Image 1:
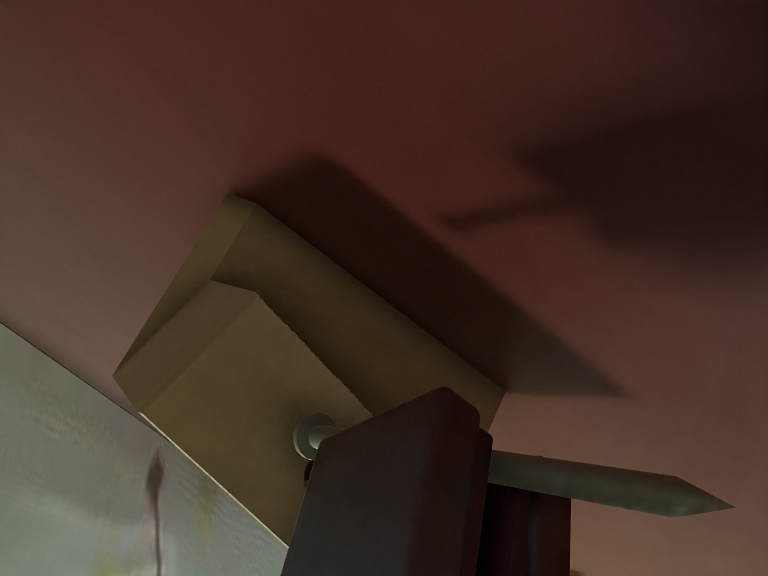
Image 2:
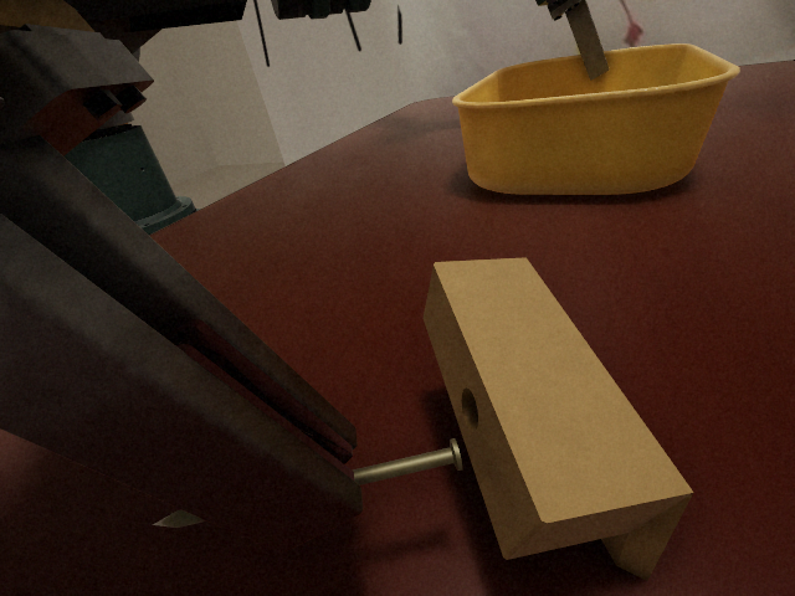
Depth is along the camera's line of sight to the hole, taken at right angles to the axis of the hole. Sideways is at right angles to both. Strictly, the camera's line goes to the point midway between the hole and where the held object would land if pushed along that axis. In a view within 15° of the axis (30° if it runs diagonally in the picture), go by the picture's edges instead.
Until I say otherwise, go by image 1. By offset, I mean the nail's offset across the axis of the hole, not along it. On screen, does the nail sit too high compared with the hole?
Yes
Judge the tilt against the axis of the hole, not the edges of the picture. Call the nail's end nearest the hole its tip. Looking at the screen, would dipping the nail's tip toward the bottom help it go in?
No
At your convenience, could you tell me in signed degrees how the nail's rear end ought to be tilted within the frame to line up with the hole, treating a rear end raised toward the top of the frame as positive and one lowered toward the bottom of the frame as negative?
-7°
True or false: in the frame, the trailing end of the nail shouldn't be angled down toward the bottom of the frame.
False
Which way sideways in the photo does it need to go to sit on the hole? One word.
right
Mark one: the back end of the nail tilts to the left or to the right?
right
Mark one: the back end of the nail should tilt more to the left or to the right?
left
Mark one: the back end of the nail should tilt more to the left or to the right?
left
